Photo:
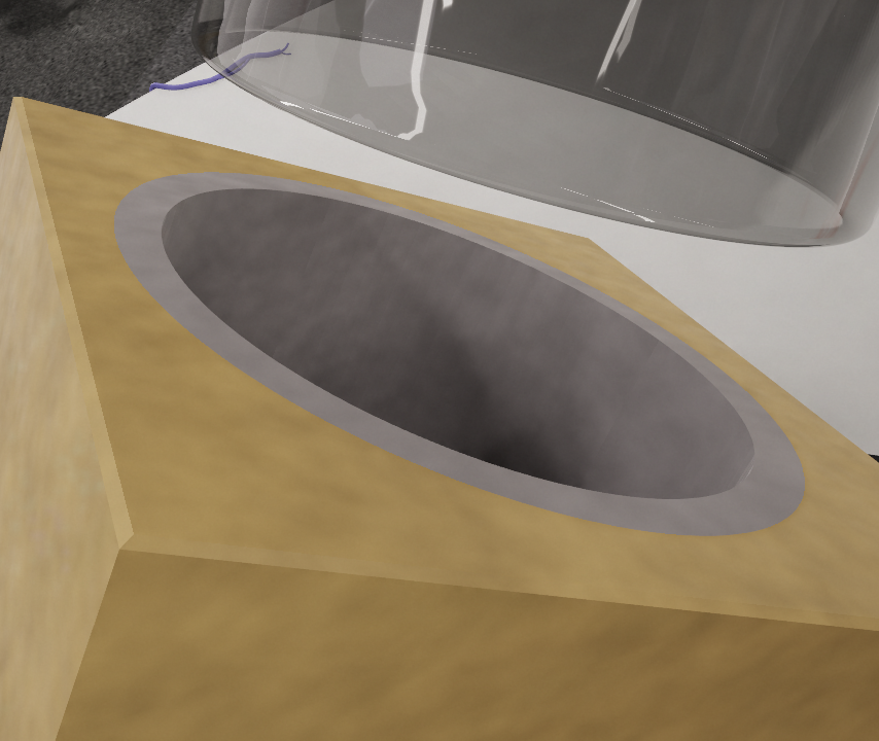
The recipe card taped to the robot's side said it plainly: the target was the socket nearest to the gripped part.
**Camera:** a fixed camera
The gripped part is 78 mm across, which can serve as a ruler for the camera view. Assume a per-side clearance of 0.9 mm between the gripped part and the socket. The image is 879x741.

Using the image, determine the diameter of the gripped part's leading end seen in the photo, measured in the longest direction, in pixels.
703 px
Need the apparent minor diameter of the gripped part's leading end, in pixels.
120 px
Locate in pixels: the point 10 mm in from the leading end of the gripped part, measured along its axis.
(544, 33)
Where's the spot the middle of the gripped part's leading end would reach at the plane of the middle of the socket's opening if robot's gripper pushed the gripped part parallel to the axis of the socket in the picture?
(427, 318)
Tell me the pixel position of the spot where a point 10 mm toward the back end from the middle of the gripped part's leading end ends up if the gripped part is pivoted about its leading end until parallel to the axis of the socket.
(551, 35)
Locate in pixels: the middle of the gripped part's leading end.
(514, 119)
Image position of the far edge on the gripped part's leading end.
(534, 79)
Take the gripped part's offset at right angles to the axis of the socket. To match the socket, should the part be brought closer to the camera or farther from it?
Farther
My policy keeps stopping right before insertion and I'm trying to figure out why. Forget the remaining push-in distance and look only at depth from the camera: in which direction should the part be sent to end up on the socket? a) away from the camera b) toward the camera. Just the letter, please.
a
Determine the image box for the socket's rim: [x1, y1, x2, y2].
[161, 188, 753, 498]
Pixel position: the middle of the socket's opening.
(454, 315)
